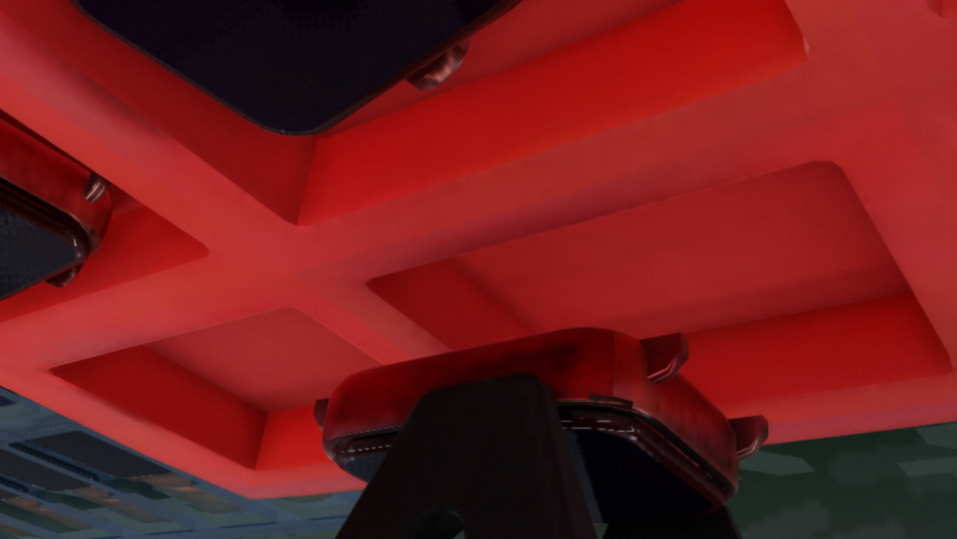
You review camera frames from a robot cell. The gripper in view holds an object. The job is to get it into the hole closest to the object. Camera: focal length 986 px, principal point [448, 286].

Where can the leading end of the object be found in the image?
[532, 387]

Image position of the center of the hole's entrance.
[659, 329]

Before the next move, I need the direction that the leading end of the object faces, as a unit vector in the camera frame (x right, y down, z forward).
[0.12, -0.86, 0.49]

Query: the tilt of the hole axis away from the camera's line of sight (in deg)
62.1

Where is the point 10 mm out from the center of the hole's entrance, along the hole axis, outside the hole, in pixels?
[657, 394]

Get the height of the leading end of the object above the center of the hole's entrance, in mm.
16.1

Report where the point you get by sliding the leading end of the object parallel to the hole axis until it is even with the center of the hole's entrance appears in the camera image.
[543, 276]

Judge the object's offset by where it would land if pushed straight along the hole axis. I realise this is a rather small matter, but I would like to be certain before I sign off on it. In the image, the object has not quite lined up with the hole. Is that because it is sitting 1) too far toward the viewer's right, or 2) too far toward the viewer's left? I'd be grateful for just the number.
2

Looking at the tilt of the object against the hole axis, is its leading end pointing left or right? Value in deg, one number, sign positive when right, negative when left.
-0.4

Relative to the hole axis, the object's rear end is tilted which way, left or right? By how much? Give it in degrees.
0.4° right

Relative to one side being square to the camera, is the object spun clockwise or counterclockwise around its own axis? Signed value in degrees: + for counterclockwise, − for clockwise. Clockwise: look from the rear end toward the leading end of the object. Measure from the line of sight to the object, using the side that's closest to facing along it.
33.6

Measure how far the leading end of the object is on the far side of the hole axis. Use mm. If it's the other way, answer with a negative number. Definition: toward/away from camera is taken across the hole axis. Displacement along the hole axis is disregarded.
-12.7

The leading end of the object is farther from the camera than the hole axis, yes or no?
No

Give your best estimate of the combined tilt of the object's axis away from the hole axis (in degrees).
0.4
